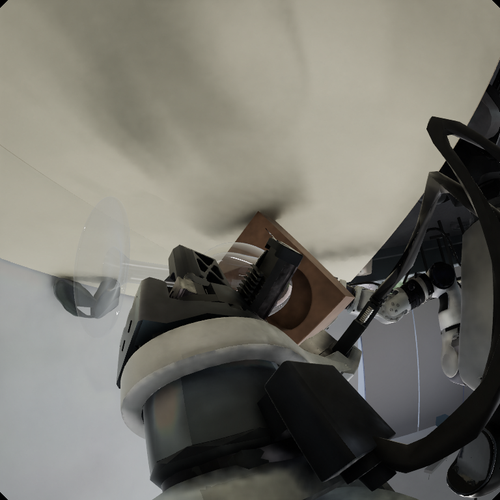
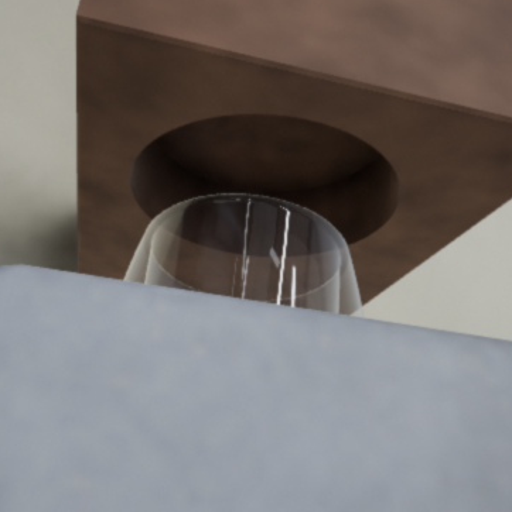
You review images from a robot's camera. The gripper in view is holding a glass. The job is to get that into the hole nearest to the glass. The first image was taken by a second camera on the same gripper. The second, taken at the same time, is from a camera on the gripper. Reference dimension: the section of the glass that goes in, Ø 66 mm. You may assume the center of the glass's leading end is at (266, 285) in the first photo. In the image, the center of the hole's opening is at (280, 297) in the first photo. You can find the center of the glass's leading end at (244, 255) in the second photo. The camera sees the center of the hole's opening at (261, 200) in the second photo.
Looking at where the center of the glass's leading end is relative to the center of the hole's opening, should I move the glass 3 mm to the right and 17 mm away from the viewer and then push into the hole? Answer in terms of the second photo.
No. That move goes the wrong way. Tilt the glass's tail end 6° away from the viewer, pivoting on its leading end. Shift the glass 3 mm to the right and 17 mm toward the viewer. Then push it straight in.
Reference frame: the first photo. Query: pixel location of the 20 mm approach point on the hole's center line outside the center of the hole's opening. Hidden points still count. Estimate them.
(270, 296)
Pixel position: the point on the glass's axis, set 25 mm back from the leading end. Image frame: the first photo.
(253, 284)
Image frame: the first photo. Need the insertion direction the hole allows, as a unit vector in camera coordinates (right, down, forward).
[0.61, 0.21, 0.76]
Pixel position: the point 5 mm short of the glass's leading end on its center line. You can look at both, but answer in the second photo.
(243, 270)
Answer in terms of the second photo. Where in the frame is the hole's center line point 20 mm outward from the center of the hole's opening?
(256, 269)
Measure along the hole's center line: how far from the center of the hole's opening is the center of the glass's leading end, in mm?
8 mm
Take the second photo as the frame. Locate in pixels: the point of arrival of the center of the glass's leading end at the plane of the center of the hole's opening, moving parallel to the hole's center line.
(247, 229)
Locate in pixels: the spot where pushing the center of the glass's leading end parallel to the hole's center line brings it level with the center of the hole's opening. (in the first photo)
(270, 286)
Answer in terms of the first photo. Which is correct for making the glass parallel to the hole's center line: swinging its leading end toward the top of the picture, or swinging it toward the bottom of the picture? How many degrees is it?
2° down
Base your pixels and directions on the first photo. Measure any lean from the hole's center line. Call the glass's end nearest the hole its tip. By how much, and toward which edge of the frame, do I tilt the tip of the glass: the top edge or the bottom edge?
2° toward the bottom edge
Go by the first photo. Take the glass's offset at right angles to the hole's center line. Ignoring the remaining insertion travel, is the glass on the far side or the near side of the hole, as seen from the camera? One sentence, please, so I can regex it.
It is on the far side.
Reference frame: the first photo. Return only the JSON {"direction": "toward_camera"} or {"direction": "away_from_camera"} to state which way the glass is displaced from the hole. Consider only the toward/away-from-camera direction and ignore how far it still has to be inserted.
{"direction": "away_from_camera"}
